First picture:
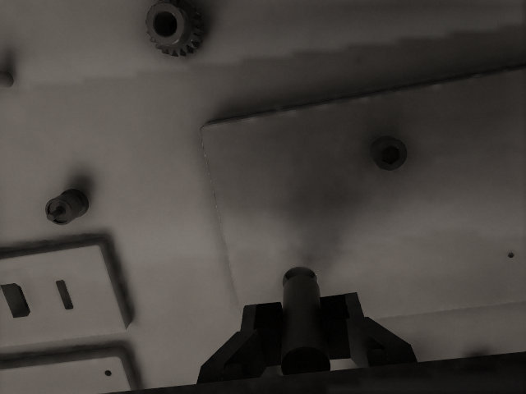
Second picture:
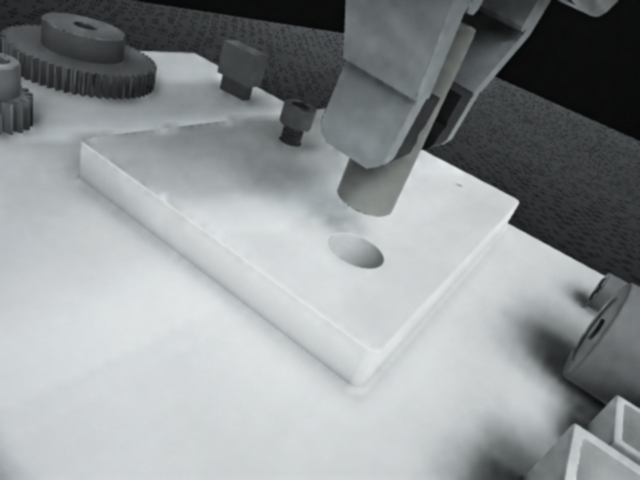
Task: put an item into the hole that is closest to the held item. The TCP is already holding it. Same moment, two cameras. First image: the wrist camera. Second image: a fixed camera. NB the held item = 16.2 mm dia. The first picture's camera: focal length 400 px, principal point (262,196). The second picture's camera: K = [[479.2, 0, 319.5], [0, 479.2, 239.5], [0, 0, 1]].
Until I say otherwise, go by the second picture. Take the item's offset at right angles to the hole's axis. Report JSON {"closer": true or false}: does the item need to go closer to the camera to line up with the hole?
{"closer": true}
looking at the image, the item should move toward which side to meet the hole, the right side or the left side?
the right side
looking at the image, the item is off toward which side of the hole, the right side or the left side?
the left side
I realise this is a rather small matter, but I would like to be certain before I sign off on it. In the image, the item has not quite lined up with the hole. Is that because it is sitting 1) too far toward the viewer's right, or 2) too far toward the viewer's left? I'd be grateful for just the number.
2
